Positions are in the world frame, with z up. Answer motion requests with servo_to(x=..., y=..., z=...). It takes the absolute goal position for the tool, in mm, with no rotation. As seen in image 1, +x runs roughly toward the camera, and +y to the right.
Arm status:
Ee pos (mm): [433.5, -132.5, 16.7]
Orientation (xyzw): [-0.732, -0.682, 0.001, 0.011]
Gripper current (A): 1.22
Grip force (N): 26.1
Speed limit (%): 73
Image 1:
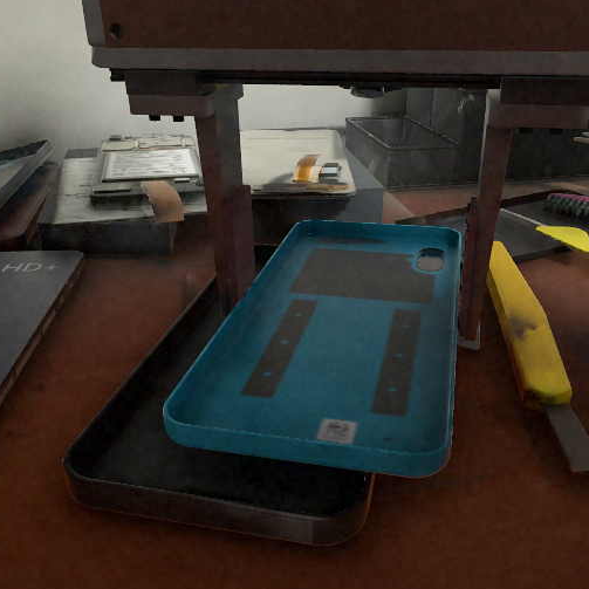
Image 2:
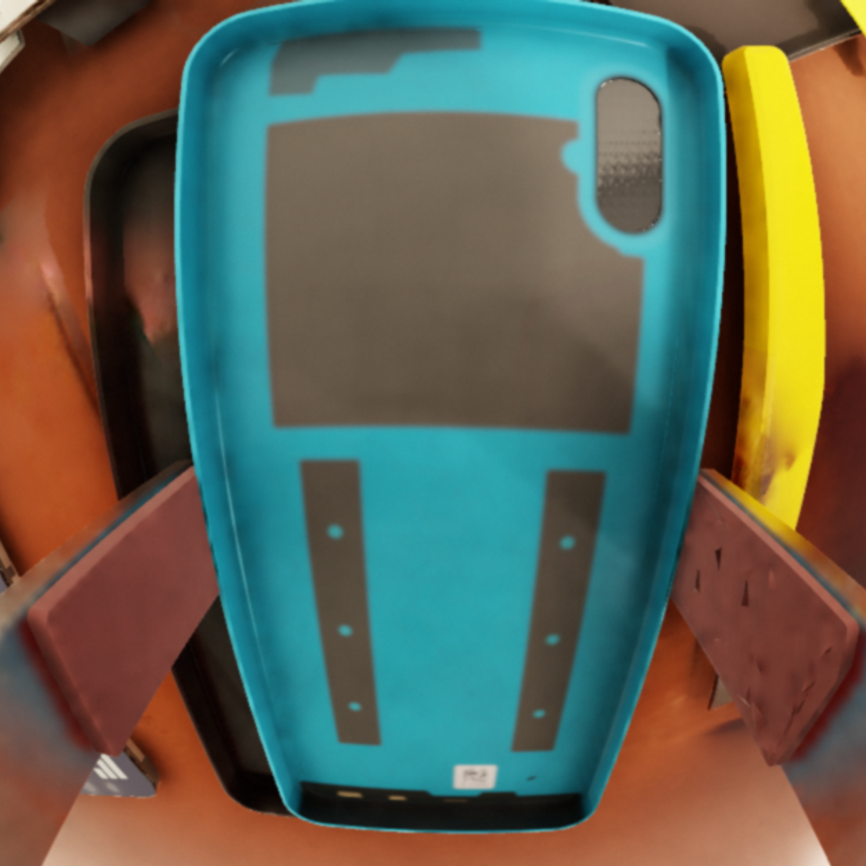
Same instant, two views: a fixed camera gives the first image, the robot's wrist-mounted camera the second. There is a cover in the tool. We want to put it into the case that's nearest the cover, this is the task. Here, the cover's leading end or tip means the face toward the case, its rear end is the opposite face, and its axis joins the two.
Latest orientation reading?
[-0.732, -0.682, 0.001, 0.011]
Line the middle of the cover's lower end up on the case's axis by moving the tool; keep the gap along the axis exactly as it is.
servo_to(x=443.7, y=-155.6, z=16.7)
